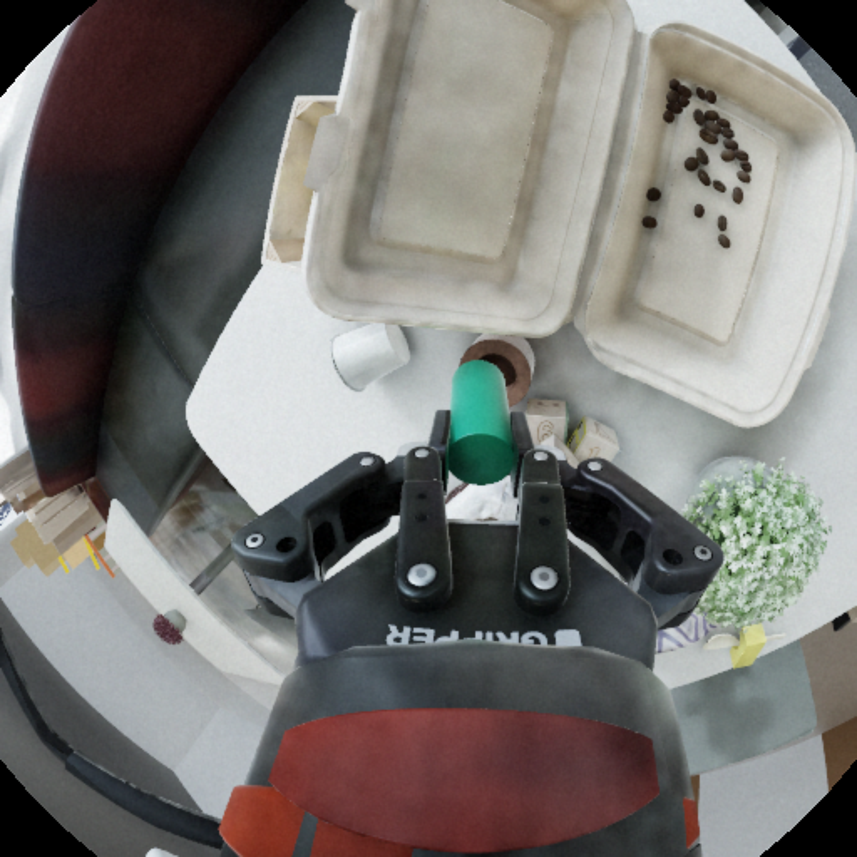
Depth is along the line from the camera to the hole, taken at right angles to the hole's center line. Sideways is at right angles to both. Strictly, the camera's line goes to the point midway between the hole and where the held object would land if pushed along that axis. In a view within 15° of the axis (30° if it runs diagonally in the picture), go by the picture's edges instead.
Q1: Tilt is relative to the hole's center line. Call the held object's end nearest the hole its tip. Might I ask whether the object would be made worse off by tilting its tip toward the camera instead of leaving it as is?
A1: Yes
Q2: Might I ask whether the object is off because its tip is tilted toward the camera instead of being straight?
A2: Yes
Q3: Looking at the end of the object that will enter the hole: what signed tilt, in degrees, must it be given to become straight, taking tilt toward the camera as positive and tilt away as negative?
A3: -4°
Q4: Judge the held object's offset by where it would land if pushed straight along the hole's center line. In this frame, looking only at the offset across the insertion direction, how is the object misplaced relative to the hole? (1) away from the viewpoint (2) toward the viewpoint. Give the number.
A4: 2
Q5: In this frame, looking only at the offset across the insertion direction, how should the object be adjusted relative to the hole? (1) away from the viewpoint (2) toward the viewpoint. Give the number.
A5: 1
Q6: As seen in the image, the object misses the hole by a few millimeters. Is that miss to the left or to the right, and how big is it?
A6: To the left, 5.8 mm
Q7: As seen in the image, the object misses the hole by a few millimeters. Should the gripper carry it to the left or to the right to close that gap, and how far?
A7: To the right, 5.8 mm
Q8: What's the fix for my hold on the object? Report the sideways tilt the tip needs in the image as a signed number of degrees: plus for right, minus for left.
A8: 16°
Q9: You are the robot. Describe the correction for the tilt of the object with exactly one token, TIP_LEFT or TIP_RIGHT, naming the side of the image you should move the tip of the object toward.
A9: TIP_RIGHT
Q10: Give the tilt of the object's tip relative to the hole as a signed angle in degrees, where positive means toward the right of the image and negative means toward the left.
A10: -16°
